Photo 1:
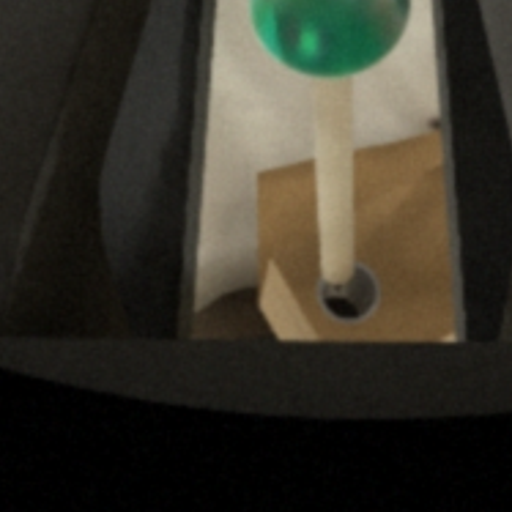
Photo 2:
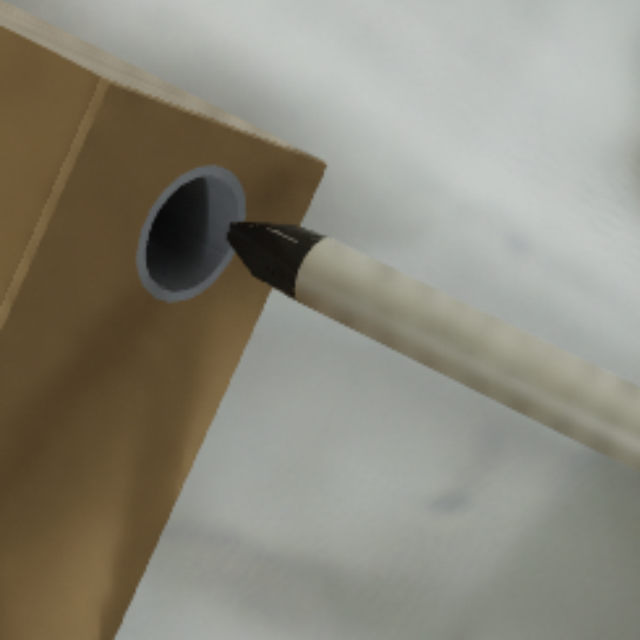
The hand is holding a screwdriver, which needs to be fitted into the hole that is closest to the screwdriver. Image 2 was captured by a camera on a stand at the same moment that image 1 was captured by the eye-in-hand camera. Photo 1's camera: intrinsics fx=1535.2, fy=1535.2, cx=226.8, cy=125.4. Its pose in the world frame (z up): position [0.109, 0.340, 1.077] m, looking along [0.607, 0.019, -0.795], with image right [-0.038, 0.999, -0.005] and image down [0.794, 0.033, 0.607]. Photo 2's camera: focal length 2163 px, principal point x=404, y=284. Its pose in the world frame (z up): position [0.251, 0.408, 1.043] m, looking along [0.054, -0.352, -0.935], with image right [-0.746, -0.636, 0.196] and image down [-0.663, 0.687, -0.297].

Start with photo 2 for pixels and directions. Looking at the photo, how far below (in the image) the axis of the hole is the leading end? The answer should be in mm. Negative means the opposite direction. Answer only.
-1.6

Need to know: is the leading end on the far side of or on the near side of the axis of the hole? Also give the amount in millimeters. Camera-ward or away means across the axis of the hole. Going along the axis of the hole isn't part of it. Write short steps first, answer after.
Photo 2: leading end at x=232, y=229, hole at x=192, y=234
Photo 1: leading end at x=338, y=287, hole at x=348, y=291
Let g be the gap along the axis, d the offset away from photo 2's camera, and s the offset downward in photo 2
s ≈ -1.6 mm
In photo 2 it looks 2.2 mm out along the axis: 0.77 g + 0.64 d = 2.2
In photo 1 it looks -1.7 mm across the axis (right is positive): -0.75 d + 0.67 s = -1.7
Solving: g = 2.2 mm, d = 0.8 mm
Answer: 0.8 mm to the far side

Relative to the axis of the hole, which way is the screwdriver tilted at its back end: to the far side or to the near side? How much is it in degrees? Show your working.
If it were straight, the screwdriver would be seen about 51° from end-on
It's seen about 62° from end-on
Its back end leans 62 - 51 = 11° to the far side, so its leading end points to the near side
Answer: 11° to the far side
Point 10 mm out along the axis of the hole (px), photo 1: x=355, y=276
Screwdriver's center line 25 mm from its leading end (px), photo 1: x=336, y=219
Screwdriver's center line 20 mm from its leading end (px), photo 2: x=481, y=352
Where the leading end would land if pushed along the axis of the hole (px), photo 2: x=211, y=218
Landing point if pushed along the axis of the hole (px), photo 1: x=337, y=289

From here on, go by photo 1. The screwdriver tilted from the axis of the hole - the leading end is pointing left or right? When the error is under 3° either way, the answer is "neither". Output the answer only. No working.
Right
